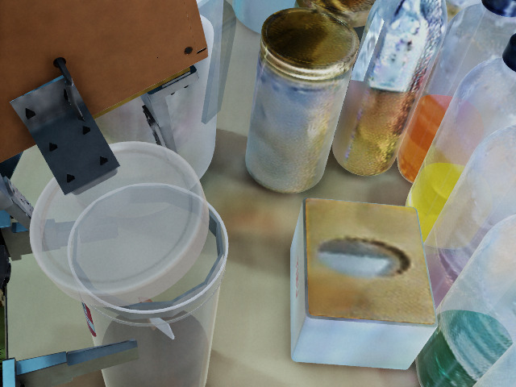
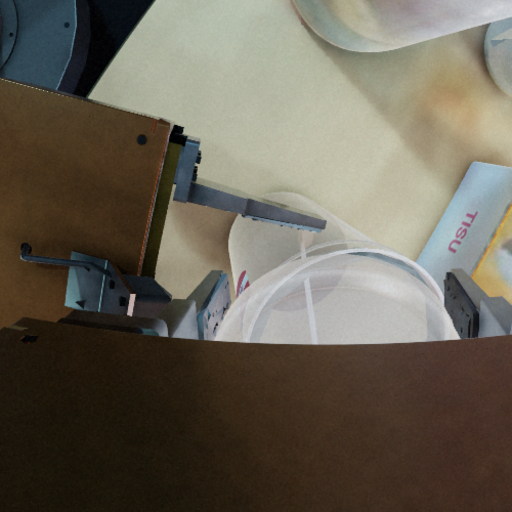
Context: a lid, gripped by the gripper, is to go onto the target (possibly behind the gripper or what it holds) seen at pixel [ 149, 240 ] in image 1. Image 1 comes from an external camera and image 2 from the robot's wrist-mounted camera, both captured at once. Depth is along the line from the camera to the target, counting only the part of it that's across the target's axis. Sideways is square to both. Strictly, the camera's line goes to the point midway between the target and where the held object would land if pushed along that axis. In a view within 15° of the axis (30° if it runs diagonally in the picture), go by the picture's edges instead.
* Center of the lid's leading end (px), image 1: (125, 226)
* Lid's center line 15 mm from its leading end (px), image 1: (117, 213)
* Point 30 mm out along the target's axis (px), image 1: (147, 209)
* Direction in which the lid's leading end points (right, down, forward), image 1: [0.11, 0.54, 0.84]
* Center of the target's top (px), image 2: (353, 352)
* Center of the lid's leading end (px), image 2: (336, 368)
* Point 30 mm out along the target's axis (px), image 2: (377, 385)
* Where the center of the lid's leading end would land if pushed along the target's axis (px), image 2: (325, 349)
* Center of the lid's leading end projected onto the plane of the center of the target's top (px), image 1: (127, 244)

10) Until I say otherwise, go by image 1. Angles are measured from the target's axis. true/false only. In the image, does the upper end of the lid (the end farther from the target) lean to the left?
true

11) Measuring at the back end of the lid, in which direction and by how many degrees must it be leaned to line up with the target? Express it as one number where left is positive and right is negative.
-13.5°

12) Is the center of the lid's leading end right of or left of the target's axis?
Left

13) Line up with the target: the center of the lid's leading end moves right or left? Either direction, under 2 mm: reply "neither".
Right

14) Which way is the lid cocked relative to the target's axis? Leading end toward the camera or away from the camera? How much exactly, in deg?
Away, 5.3 degrees

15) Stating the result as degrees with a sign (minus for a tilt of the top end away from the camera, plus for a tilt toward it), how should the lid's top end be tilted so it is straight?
-5.3°
